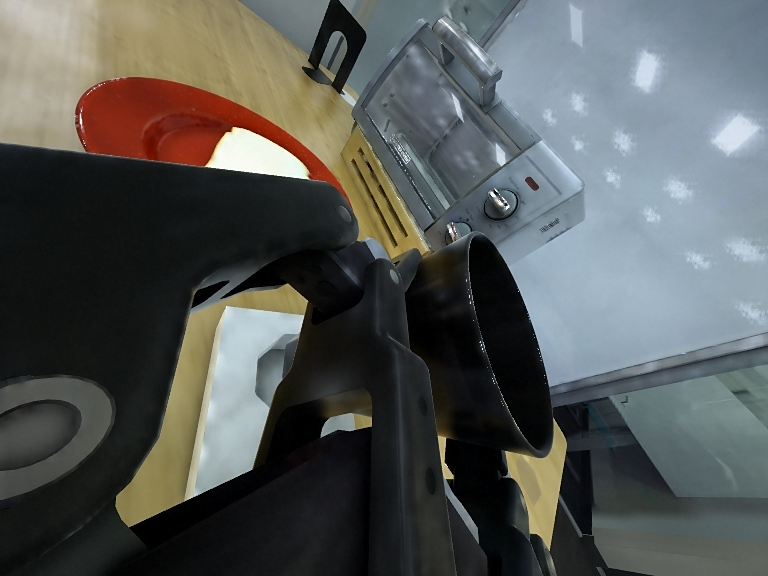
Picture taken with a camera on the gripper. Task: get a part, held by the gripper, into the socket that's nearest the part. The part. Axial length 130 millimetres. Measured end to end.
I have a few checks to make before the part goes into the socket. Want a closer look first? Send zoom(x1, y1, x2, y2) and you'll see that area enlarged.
zoom(160, 140, 540, 520)
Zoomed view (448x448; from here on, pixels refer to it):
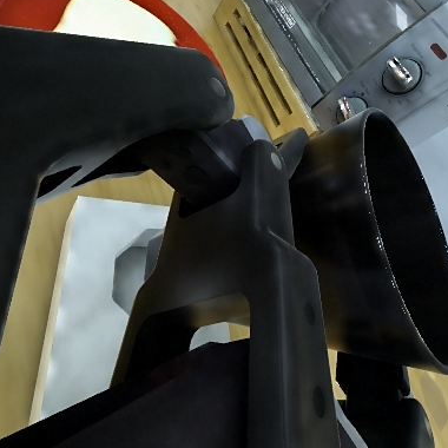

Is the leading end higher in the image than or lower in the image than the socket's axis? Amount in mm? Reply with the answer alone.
6.2 mm higher

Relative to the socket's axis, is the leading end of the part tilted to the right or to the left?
Left

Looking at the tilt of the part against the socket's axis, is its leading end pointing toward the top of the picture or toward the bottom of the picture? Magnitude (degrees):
10° up
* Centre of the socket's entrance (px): [165, 273]
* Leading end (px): [185, 261]
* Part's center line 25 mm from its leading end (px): [210, 257]
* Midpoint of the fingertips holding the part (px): [328, 216]
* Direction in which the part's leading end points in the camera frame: [-0.74, 0.29, 0.61]
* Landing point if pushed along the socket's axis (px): [179, 266]
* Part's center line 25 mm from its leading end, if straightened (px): [205, 247]
